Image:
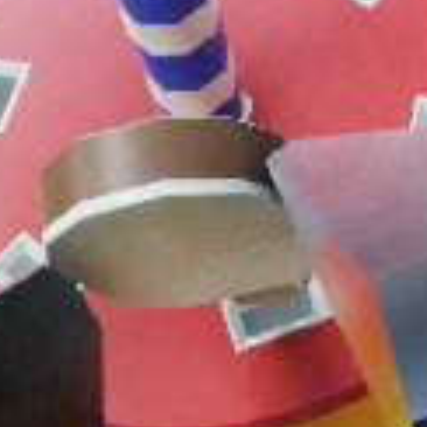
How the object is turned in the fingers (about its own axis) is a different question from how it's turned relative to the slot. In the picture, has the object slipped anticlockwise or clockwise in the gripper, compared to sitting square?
clockwise

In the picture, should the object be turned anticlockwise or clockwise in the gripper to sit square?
anticlockwise

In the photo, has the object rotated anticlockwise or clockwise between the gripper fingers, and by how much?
It has rotated 10° clockwise between the fingers.

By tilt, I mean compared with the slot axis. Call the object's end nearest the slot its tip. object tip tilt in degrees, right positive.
12

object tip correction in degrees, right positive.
-12

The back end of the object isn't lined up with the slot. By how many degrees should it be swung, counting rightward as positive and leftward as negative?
+12°

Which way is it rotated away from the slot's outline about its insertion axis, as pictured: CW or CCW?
CW

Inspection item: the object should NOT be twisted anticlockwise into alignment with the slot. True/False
False

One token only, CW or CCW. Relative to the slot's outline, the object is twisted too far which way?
CW

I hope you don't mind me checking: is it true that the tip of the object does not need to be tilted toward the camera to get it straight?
No
